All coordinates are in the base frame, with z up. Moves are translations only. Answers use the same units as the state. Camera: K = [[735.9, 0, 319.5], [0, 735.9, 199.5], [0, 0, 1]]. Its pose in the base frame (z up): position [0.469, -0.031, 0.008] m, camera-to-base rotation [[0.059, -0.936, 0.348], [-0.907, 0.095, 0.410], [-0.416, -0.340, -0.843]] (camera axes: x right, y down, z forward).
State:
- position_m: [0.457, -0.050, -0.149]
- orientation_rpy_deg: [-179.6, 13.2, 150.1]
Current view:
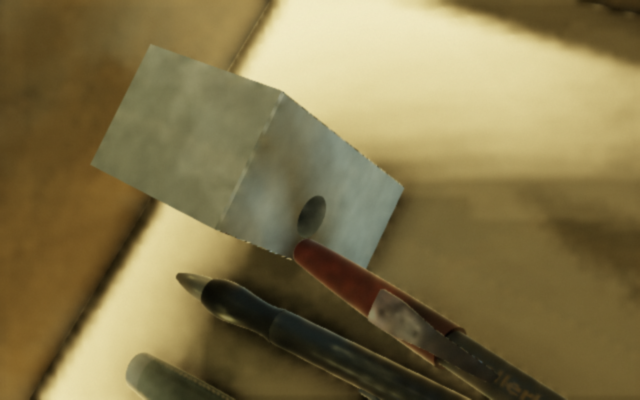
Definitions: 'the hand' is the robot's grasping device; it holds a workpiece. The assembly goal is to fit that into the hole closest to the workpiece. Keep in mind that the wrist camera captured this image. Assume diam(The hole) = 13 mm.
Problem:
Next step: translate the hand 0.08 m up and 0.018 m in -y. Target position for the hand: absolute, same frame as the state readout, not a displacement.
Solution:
[0.457, -0.068, -0.069]
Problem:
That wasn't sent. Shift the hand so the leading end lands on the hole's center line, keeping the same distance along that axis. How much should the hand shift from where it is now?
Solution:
[0.009, -0.005, -0.002]
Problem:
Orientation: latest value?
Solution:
[-179.6, 13.2, 150.1]
